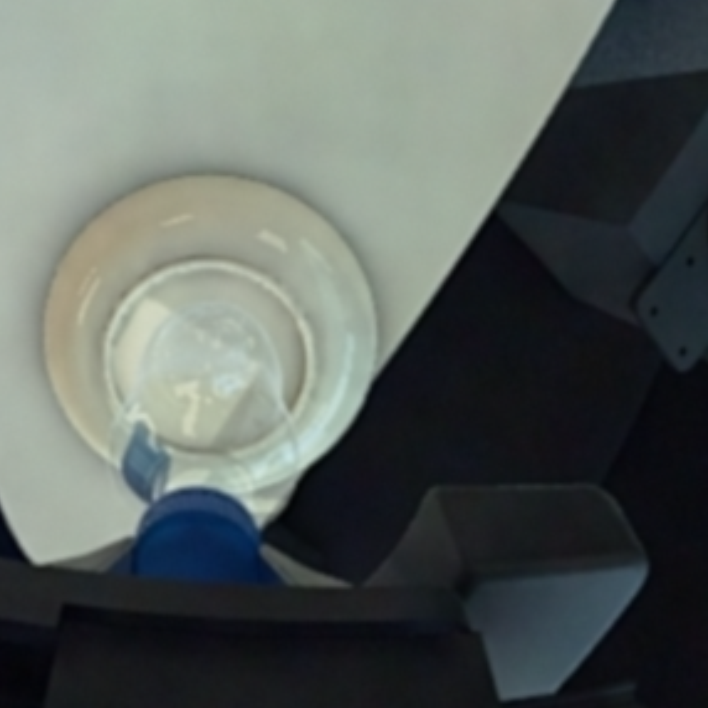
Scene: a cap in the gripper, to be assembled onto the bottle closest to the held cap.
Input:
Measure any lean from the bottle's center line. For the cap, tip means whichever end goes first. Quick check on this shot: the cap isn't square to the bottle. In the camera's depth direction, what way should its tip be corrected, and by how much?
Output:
Toward the camera, 8°
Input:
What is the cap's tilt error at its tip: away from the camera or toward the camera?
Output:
The tip is off by 8° away from the camera.
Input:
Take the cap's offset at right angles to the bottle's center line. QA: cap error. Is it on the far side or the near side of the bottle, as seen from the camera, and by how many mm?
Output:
Near side, 2 mm
